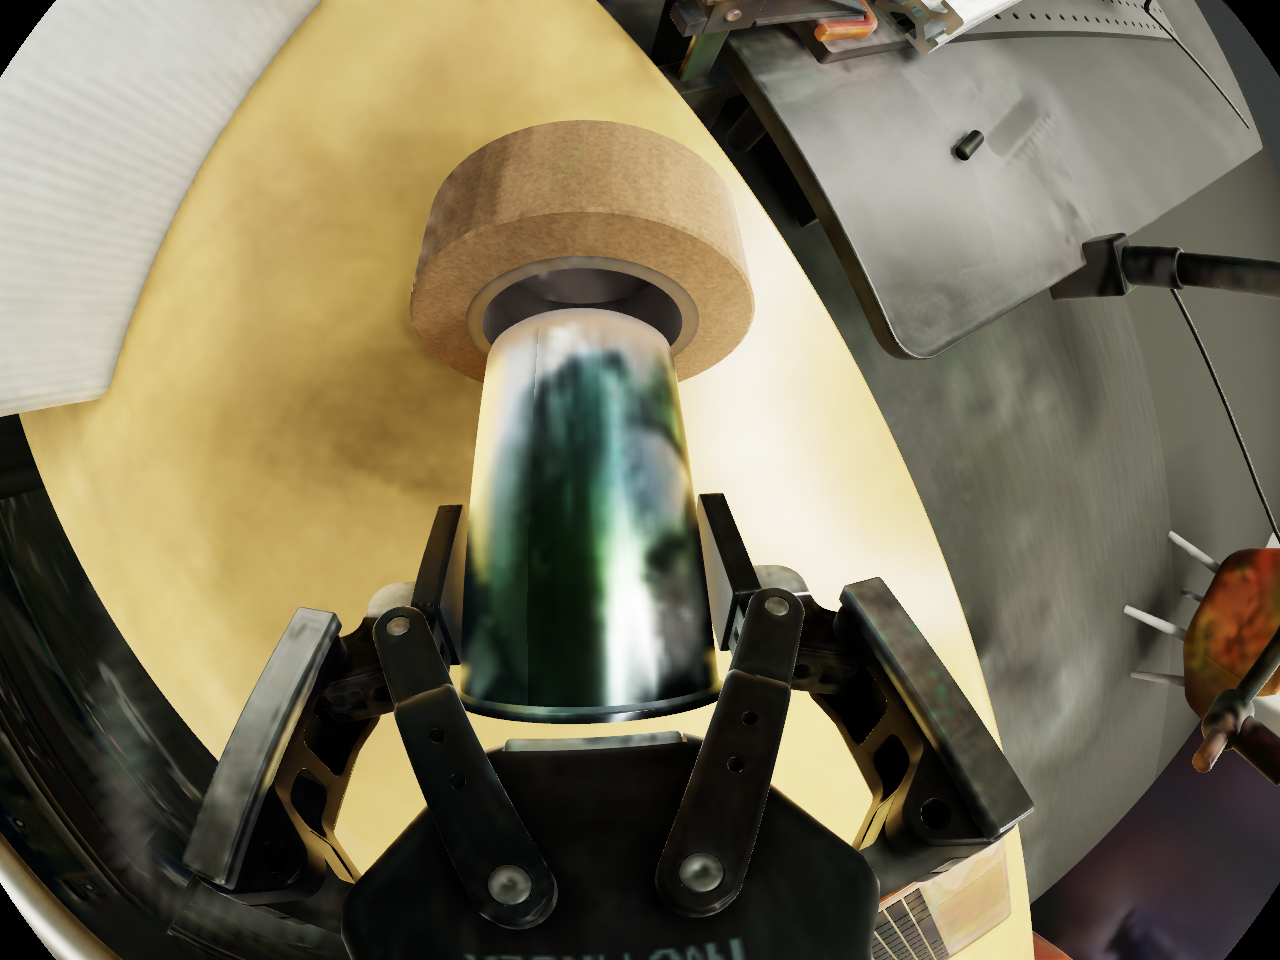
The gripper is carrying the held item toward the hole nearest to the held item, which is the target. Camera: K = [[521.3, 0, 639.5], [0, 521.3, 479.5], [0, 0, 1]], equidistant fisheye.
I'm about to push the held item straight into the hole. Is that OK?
Yes. It's lined up and straight, so push it straight in.
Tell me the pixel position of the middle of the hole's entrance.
(582, 329)
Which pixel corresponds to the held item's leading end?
(580, 351)
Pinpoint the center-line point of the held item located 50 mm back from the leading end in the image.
(582, 529)
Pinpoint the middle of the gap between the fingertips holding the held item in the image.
(583, 513)
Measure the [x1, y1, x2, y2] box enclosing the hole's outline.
[482, 268, 682, 374]
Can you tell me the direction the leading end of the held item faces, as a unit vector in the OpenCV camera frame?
[-0.05, -0.97, 0.25]
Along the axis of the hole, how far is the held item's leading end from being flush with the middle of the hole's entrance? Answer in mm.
7 mm
